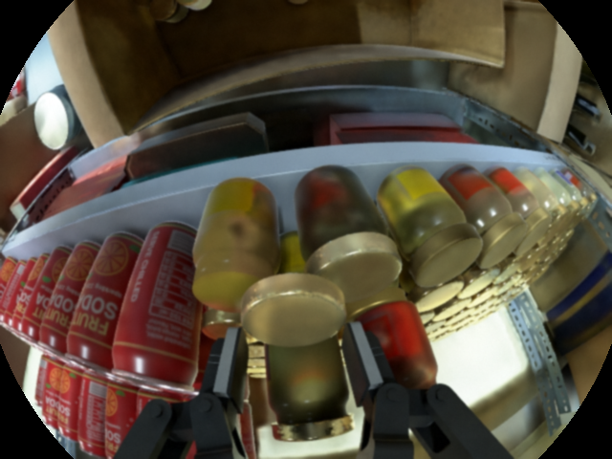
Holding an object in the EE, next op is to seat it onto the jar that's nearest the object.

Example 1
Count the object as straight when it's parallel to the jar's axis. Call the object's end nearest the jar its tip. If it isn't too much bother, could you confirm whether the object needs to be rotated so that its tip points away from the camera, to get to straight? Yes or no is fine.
No
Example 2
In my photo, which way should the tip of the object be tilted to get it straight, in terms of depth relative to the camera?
Toward the camera
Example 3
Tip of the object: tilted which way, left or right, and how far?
4° to the right
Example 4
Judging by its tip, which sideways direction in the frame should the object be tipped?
Left
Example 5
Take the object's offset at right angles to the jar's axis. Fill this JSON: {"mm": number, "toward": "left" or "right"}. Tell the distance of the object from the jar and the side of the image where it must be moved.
{"mm": 29.4, "toward": "left"}
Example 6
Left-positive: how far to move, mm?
29.4 mm
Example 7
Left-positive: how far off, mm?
-29.4 mm
